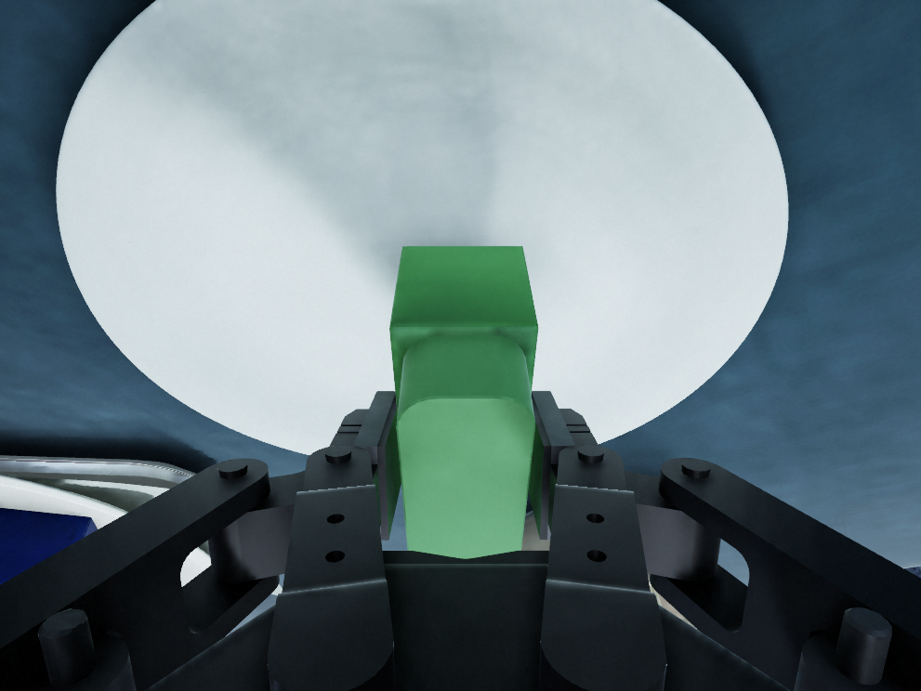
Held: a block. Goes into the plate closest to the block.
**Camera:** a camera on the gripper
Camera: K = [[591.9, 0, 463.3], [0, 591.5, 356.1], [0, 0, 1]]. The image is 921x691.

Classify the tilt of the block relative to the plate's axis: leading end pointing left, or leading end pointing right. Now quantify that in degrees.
0°
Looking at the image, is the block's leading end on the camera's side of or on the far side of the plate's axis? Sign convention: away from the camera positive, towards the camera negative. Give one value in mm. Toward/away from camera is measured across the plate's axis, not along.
-3
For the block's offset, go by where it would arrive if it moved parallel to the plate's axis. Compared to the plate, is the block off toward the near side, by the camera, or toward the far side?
Toward the near side, 3 mm.
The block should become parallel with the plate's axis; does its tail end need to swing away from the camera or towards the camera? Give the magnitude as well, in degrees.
away, 14°
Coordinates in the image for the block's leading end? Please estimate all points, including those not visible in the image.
(462, 342)
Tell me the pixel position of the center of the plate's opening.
(425, 316)
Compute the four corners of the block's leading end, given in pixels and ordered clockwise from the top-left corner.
(400, 244), (524, 243), (511, 419), (412, 420)
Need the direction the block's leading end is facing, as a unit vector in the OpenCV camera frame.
[-0.01, -0.62, 0.78]
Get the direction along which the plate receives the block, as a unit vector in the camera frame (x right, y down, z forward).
[0.00, -0.79, 0.61]
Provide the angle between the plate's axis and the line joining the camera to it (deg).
48°
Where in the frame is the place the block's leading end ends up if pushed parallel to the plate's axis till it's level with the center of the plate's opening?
(462, 310)
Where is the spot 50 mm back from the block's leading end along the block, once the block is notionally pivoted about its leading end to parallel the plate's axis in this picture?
(461, 500)
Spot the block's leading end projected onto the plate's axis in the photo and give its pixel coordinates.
(423, 348)
